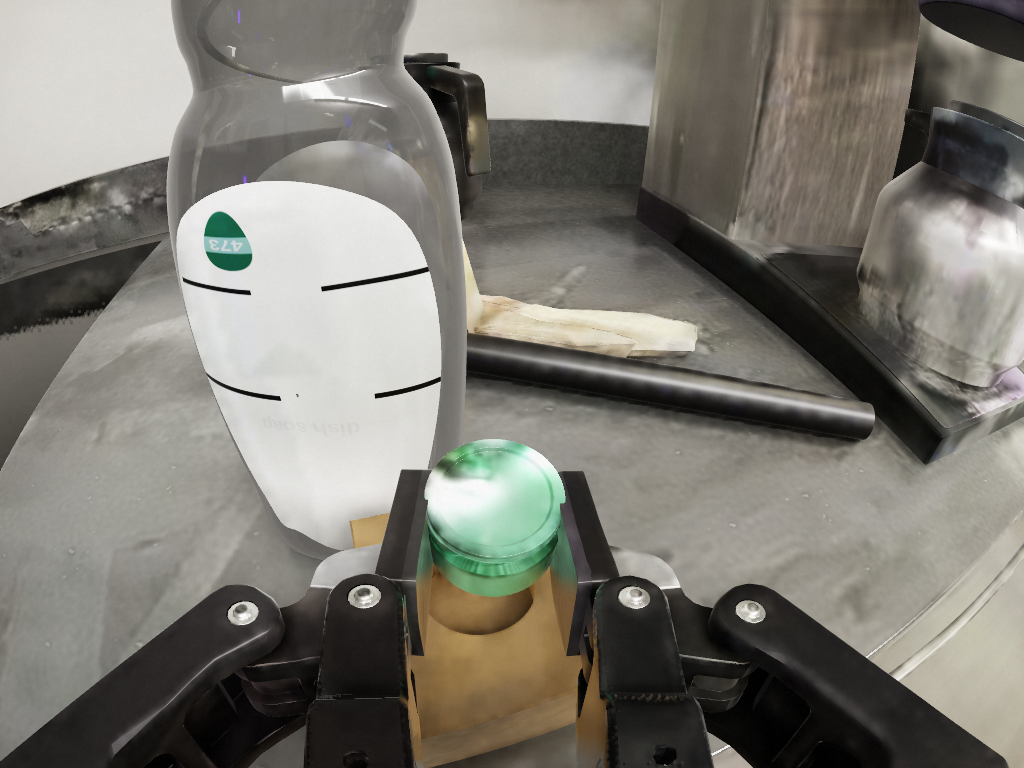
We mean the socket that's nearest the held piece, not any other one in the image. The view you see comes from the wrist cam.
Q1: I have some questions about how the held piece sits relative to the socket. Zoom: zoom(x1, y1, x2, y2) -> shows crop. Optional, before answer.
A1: zoom(310, 370, 650, 710)
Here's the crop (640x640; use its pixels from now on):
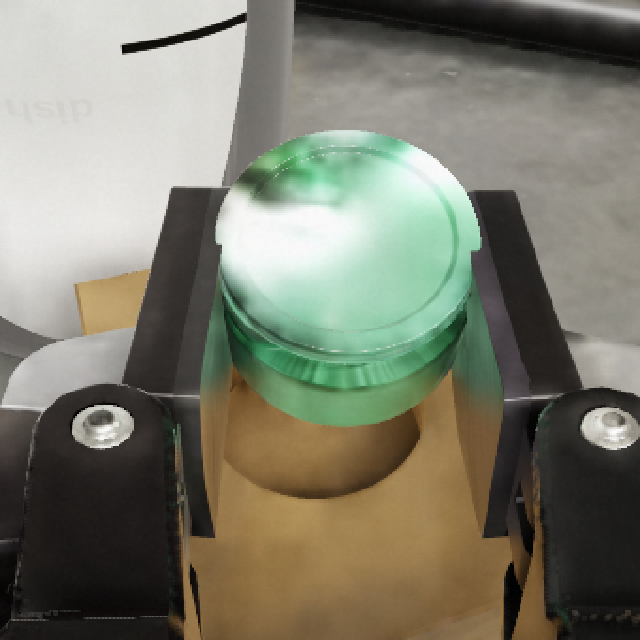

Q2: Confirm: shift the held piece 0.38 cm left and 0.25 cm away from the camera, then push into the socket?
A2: No. Tilt the held piece's upper end 10° away from the camera, pivoting on its leading end. Then make that move, and push it straight in.
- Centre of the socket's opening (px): [314, 400]
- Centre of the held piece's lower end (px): [342, 316]
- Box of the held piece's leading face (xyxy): [222, 216, 462, 427]
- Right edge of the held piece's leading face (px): [462, 315]
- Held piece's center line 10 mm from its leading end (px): [344, 277]
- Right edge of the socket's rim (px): [426, 399]
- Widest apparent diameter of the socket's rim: 222 px
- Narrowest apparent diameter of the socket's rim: 185 px
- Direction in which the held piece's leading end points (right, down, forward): [-0.05, 0.70, 0.71]
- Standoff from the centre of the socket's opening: 2.46 cm
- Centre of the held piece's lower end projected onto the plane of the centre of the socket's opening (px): [340, 414]
